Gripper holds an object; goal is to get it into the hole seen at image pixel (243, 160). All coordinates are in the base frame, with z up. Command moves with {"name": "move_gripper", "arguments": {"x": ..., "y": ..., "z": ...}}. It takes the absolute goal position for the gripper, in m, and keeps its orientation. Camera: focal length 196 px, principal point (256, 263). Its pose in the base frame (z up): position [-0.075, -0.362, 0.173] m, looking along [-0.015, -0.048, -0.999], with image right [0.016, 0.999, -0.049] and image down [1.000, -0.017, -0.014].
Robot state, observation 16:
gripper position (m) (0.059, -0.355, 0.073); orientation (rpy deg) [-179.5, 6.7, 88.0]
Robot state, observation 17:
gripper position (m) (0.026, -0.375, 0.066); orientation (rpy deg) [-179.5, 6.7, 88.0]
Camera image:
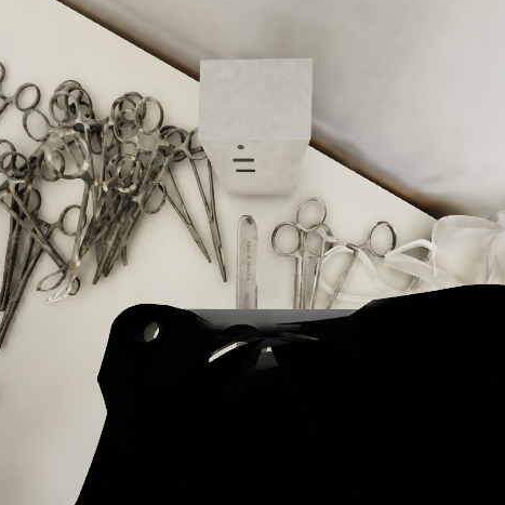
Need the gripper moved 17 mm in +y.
{"name": "move_gripper", "arguments": {"x": 0.026, "y": -0.358, "z": 0.066}}

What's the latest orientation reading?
[-179.5, 6.7, 88.0]

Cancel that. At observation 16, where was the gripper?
(0.059, -0.355, 0.073)
